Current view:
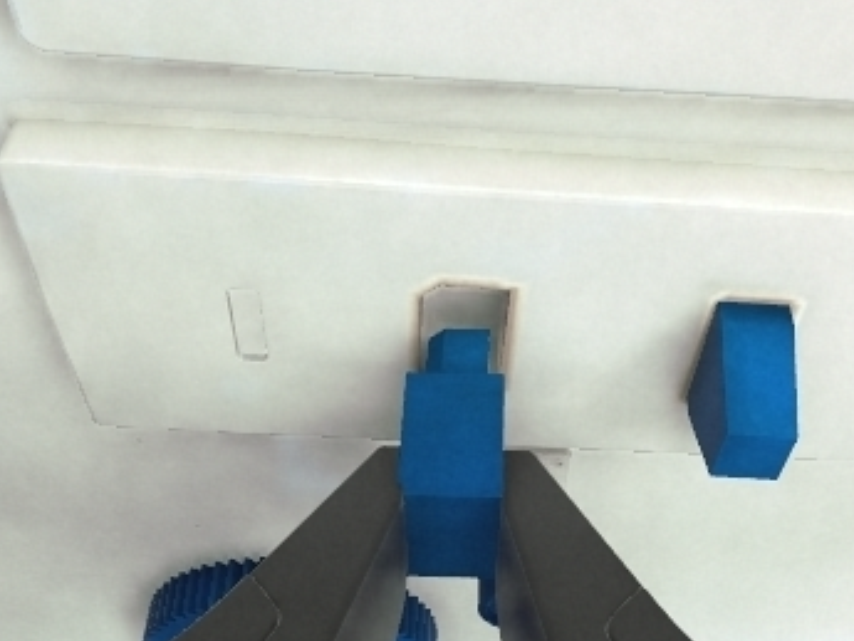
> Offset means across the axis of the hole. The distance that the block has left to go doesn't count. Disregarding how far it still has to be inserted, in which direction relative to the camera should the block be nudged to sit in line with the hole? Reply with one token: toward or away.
toward
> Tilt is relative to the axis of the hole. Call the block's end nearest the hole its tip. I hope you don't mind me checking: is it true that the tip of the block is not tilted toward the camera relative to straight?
No
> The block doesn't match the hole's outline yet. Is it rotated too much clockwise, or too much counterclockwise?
It's rotated too much counterclockwise.
